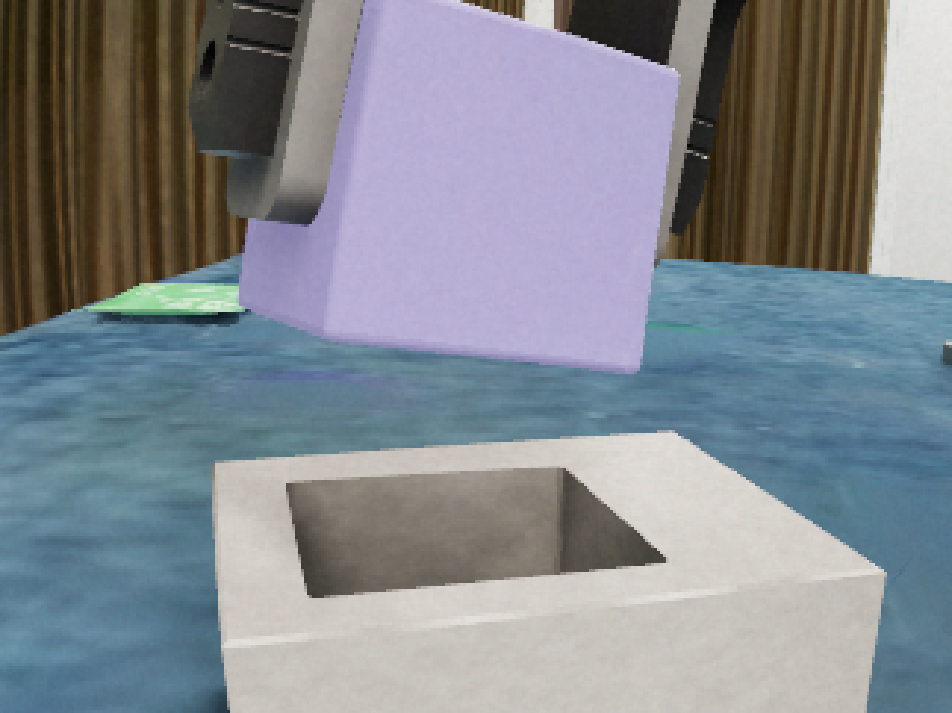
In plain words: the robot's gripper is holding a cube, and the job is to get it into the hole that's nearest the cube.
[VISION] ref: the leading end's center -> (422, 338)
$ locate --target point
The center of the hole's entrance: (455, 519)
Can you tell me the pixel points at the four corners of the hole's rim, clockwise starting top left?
(280, 483), (562, 462), (671, 562), (308, 599)
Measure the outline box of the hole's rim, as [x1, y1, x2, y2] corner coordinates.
[280, 462, 671, 599]
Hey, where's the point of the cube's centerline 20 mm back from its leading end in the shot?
(450, 170)
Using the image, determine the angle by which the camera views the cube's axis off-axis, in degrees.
86
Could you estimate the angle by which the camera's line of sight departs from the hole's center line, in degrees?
70
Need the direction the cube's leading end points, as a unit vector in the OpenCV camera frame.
[-0.17, 0.97, 0.18]
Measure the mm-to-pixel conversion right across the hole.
7.6
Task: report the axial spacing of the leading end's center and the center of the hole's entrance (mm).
26
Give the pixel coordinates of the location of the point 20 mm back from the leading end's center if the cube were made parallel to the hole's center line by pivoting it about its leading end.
(425, 167)
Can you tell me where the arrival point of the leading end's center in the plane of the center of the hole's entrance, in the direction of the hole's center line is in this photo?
(424, 542)
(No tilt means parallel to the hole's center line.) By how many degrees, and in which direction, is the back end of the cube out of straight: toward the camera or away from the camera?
7°, away from the camera
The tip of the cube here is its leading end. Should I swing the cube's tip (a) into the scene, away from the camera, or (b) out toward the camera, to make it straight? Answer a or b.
a
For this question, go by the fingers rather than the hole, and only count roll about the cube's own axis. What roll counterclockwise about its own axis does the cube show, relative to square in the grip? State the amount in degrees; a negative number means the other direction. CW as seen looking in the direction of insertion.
1
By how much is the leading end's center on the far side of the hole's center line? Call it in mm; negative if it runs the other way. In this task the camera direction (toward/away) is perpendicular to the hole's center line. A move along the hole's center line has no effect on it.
-8
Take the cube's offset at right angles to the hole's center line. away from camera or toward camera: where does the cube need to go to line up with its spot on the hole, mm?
away from camera, 8 mm
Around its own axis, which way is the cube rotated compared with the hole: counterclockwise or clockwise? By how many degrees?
14 degrees counterclockwise
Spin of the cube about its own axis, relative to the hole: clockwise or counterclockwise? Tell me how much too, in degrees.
14 degrees counterclockwise
